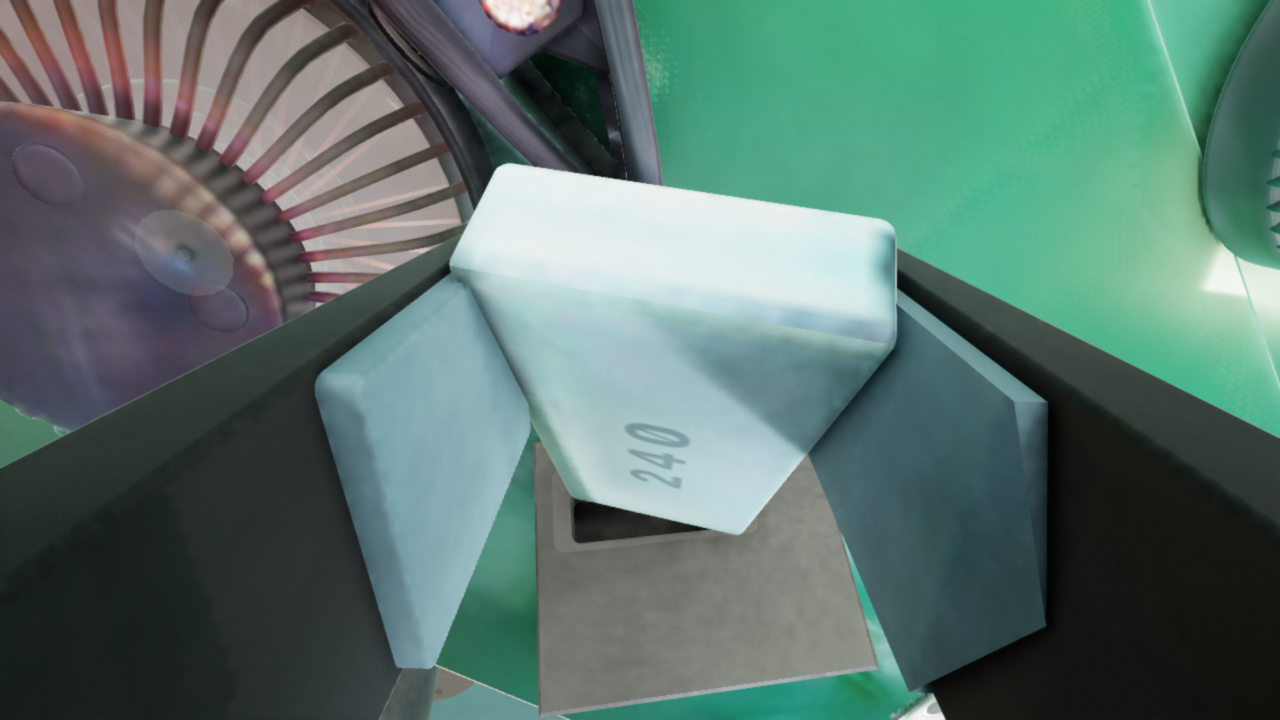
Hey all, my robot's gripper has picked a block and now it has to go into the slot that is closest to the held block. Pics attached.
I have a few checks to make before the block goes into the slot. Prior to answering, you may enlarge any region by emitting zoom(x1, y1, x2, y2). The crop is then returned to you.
zoom(430, 40, 940, 550)
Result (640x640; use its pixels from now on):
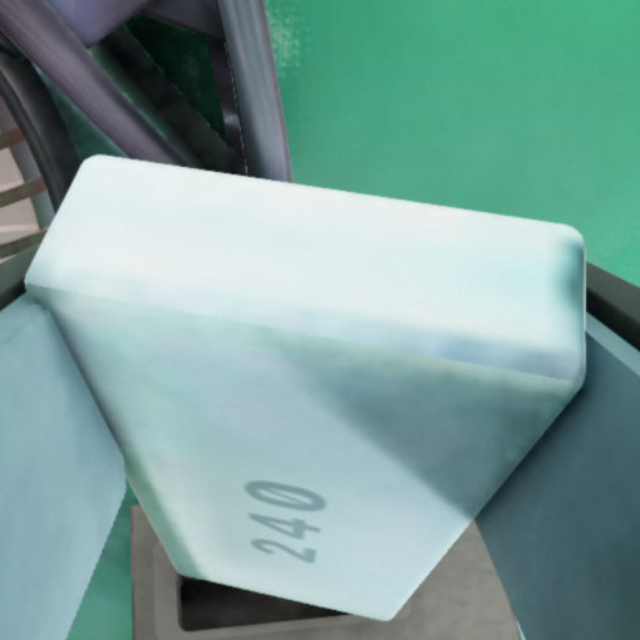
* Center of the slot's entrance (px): x=281, y=578
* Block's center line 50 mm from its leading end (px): x=294, y=457
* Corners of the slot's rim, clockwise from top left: x=174, y=546, x=374, y=528, x=390, y=610, x=178, y=632
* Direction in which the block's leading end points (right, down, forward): [0.02, 0.48, 0.88]
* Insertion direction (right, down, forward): [-0.07, 0.47, 0.88]

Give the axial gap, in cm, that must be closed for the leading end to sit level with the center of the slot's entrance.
Hard to tell from nearly end-on: roughly 0.70 to 2.20 cm. A side view would settle it.
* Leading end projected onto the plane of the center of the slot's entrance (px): x=281, y=576

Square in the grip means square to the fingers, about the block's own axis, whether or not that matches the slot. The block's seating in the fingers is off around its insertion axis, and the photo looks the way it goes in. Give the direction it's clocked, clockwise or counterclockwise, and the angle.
clockwise, 11.0°

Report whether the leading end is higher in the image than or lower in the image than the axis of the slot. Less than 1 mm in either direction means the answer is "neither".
neither

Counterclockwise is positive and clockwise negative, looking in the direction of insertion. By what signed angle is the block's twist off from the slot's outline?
-19.4°

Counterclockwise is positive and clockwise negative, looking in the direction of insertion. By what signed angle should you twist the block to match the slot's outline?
+19.4°

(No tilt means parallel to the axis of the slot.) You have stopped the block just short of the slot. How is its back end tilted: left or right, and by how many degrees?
Left, 5.3°

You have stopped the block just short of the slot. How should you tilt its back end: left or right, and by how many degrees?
Right, 5.3°

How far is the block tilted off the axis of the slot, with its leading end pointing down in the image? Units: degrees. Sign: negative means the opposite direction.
0.2

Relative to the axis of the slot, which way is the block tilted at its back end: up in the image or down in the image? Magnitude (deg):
Up, 0.2°
